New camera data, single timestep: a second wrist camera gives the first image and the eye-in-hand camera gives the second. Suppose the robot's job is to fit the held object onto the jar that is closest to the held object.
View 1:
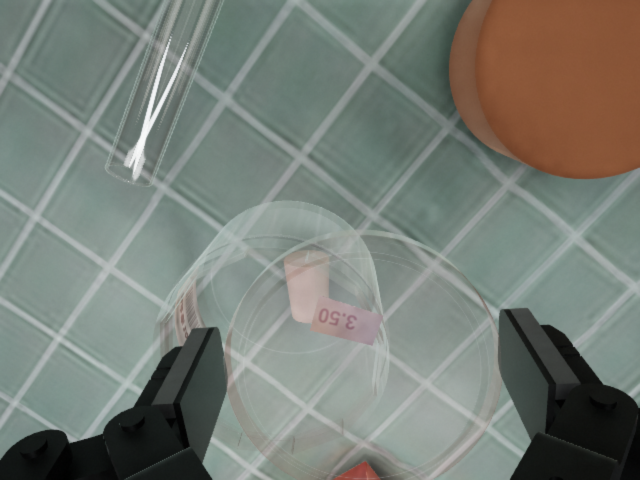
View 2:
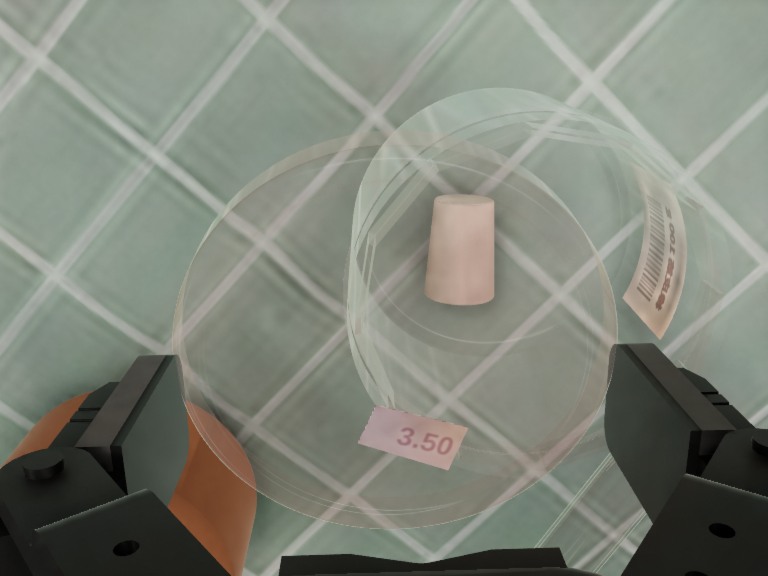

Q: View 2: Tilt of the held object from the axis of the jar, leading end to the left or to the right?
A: Right

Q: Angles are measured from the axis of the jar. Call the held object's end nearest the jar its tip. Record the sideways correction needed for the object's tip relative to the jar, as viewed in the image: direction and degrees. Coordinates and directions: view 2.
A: Left, 2°

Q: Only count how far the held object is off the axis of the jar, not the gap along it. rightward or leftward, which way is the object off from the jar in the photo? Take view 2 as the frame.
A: leftward

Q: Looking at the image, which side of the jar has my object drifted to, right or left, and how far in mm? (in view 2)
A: Left, 28.8 mm

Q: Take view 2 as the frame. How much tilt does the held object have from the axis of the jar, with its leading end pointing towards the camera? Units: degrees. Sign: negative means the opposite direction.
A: +6

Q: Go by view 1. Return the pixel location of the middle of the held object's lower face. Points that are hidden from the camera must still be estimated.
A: (360, 358)

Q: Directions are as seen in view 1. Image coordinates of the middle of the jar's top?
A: (270, 360)

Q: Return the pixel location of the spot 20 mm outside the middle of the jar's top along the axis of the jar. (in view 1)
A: (260, 396)

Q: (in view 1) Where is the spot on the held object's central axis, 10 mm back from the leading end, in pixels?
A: (360, 373)

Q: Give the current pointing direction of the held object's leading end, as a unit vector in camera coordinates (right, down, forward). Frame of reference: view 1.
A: [0.06, -0.19, 0.98]

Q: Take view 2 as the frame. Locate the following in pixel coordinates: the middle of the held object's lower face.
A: (394, 336)

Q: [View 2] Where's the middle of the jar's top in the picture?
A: (539, 314)

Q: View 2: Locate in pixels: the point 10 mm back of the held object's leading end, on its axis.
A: (396, 363)

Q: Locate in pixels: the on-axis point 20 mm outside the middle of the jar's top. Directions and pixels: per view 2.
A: (563, 357)

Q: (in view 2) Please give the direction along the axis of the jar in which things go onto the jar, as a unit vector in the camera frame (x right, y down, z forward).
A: [-0.03, -0.35, 0.94]

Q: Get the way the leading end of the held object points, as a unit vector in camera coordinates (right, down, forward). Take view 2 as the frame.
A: [-0.03, -0.45, 0.89]

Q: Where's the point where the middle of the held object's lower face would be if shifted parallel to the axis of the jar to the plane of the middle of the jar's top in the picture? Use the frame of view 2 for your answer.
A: (393, 326)

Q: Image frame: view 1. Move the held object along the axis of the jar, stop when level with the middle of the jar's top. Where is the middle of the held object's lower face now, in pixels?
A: (359, 350)

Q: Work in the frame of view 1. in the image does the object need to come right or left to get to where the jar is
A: left
